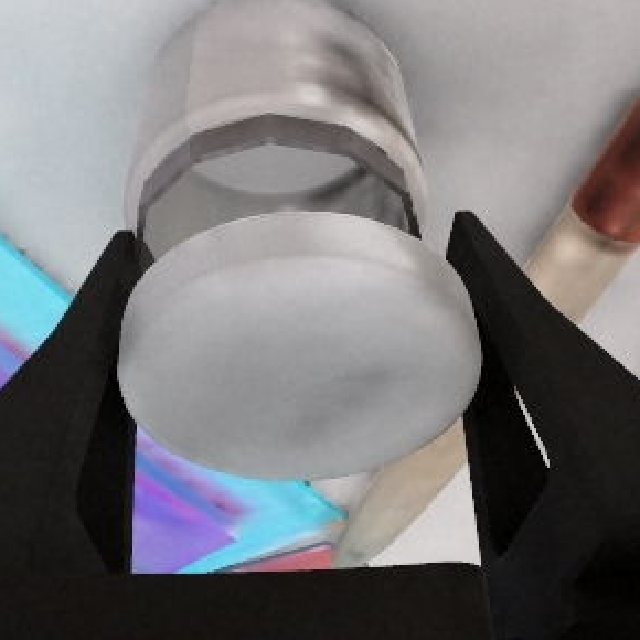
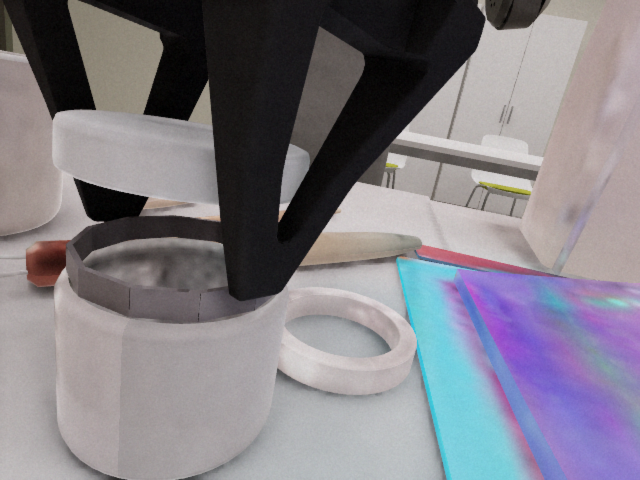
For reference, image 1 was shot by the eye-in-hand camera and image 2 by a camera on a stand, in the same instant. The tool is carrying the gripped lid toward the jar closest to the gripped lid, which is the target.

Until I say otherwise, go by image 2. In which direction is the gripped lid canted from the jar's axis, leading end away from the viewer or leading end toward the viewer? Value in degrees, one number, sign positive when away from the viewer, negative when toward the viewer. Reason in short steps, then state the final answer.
Leading end at (190, 173)
10 mm back along its center line: (193, 134)
If it were straight, that would be at (193, 134)
The difference has a component of 0.1 px away from the viewer
At about 0.47 px/mm, that's 0.1 / 0.47 = 0.2 mm
Its tail end leans asin(0.2 / 10) = 1° that way, so its leading end points toward the viewer
Answer: -1
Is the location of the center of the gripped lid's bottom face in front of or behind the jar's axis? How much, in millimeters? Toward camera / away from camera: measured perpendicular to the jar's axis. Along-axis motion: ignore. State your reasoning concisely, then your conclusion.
Image 2: leading end at (190, 173), jar at (184, 246)
Image 1: leading end at (298, 342), jar at (277, 256)
Let g be the gap along the axis, d the offset away from image 2's camera, and s the offset to the right in image 2
s ≈ -0.1 mm
In image 2 it looks 19.2 mm out along the axis: 0.93 g + 0.36 d = 19.2
In image 1 it looks 3.1 mm across the axis (right is positive): 0.8 d - 0.6 s = 3.1
Solving: g = 19.2 mm, d = 3.8 mm
Answer: Behind, 3.8 mm
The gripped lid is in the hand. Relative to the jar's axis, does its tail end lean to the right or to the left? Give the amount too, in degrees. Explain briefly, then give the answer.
Leading end at (190, 173)
10 mm back along its center line: (193, 134)
If it were straight, that would be at (193, 134)
The difference has a component of 0.6 px to the right
At about 4.14 px/mm, that's 0.6 / 4.14 = 0.1 mm
Its tail end leans asin(0.1 / 10) = 1° that way, so its leading end points to the left
Answer: Right, 1 degree
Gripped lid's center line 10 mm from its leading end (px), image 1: (301, 389)
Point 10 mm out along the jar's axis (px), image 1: (278, 295)
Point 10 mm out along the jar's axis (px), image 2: (187, 210)
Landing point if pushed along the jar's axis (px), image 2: (184, 241)
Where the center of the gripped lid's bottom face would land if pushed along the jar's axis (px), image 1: (294, 264)
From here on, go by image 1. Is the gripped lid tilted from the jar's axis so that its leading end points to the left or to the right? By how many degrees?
0 degrees
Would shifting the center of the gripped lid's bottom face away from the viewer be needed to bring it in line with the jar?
No
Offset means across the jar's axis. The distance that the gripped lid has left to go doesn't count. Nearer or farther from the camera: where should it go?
nearer
